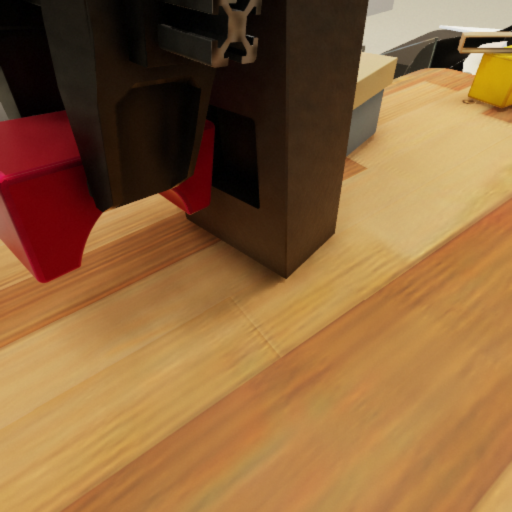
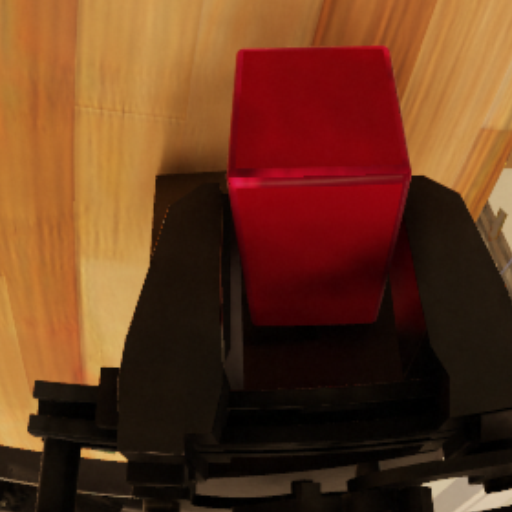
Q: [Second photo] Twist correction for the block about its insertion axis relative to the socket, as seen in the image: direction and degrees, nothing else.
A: counterclockwise 6°
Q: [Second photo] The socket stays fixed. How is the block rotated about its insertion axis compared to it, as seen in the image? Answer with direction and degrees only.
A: clockwise 6 degrees
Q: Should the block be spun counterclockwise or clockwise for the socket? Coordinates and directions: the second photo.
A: Counterclockwise
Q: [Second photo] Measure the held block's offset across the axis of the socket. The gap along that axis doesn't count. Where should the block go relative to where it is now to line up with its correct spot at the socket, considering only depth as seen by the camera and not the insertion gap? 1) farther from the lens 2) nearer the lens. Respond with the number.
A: 2
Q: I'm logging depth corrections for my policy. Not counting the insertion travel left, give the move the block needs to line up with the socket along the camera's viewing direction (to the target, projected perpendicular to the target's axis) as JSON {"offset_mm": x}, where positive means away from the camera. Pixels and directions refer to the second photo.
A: {"offset_mm": -2.2}
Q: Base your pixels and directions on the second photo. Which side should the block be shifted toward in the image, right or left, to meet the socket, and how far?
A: Left, 14.6 mm
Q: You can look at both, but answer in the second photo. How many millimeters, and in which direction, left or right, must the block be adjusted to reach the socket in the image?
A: 14.6 mm, left
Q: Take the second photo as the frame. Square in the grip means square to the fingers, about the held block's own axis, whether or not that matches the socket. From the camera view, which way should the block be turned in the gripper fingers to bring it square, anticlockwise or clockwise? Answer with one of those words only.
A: anticlockwise
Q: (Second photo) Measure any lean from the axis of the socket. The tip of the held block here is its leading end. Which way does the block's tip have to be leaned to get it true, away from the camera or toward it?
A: Toward
